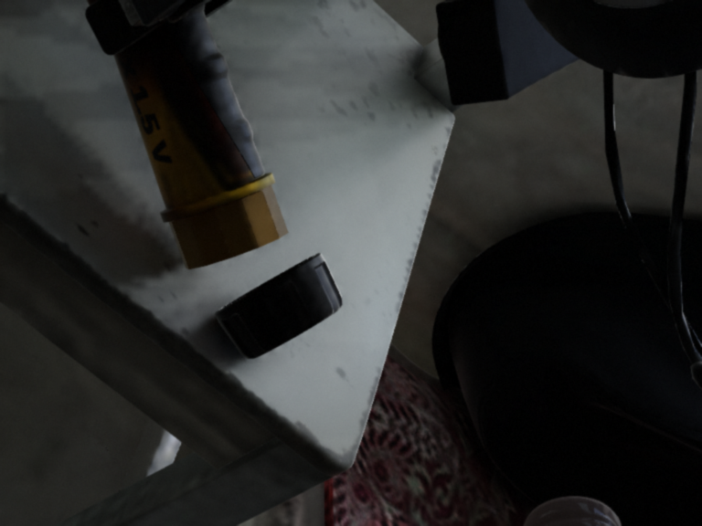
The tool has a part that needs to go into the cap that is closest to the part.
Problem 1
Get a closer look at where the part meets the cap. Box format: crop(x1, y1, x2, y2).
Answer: crop(20, 0, 450, 430)
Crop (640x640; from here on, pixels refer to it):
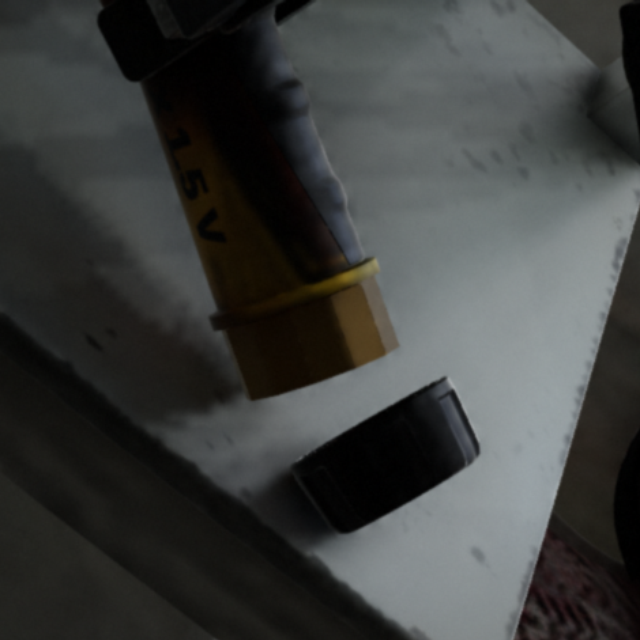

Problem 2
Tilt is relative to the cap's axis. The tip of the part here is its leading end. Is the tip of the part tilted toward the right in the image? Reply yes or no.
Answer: no

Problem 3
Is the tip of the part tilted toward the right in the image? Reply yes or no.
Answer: no

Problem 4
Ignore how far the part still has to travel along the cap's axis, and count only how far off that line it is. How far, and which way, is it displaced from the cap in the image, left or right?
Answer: 4.3 mm left

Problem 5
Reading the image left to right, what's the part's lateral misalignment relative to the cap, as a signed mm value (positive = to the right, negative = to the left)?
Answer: -4.3 mm

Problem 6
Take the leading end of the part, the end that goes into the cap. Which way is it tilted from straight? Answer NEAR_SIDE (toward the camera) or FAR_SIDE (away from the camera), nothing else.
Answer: FAR_SIDE

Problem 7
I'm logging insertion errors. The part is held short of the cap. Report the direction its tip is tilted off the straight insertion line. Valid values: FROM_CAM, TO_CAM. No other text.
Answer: FROM_CAM
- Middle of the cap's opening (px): [368, 420]
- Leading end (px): [323, 372]
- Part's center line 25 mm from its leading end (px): [292, 290]
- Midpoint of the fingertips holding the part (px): [166, 36]
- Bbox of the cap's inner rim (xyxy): [295, 379, 439, 462]
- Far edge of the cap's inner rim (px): [367, 419]
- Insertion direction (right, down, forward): [0.50, 0.87, 0.03]
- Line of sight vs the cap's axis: 89°
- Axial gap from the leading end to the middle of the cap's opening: 18.2 mm
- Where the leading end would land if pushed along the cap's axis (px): [355, 428]
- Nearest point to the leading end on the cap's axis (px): [336, 365]
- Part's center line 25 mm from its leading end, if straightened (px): [278, 296]
